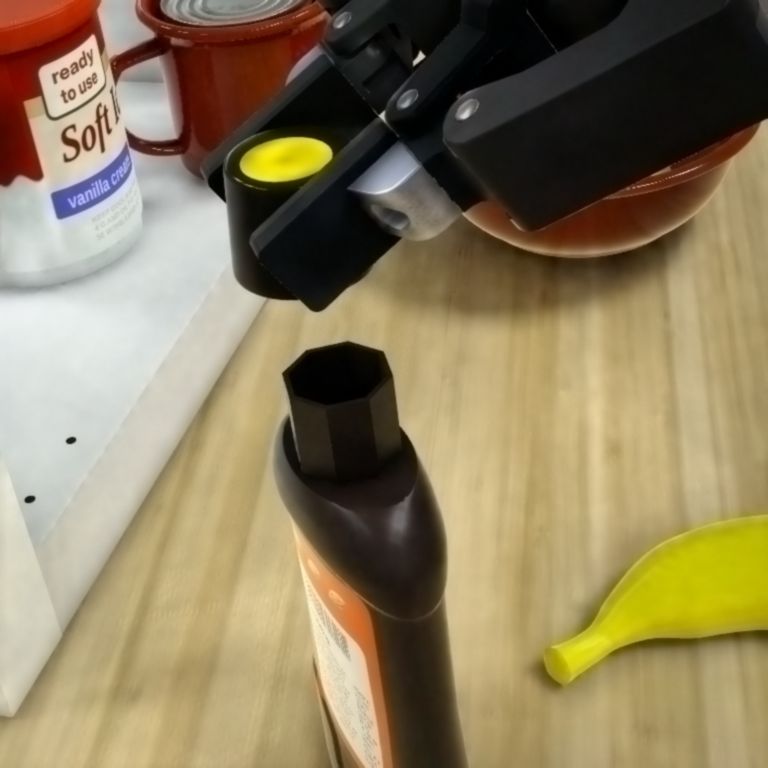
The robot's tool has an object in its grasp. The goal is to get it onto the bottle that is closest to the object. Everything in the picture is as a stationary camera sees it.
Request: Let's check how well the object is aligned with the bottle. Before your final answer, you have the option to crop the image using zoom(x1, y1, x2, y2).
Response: zoom(130, 140, 530, 540)
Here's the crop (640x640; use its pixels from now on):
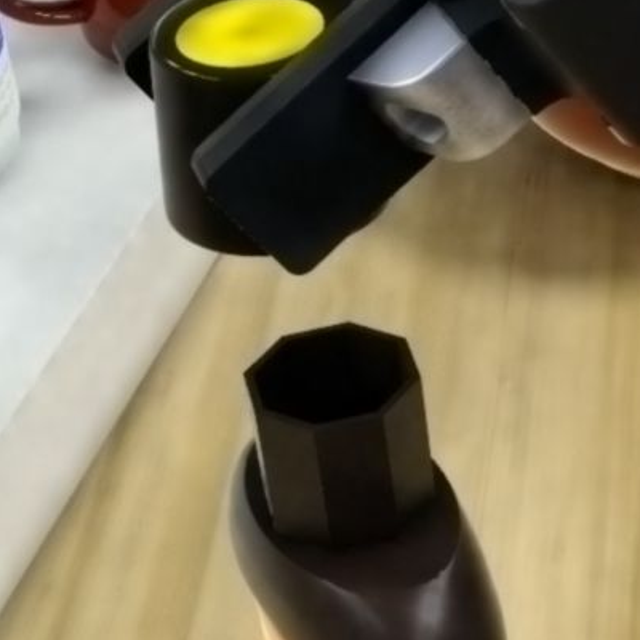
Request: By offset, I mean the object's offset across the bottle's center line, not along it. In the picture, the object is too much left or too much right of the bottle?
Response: Too much left
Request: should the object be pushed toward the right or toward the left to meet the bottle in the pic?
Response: toward the right
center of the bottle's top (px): (331, 375)
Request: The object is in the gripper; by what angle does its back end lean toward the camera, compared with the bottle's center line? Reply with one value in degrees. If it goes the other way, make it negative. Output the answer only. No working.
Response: -1
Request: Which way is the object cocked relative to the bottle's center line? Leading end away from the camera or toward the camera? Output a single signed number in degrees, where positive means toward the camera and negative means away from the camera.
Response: 1
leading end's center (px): (280, 193)
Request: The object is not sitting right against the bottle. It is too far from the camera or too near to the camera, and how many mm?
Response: Too near to the camera, by 0.6 mm.
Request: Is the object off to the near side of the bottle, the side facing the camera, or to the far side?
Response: near
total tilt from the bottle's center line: 1°
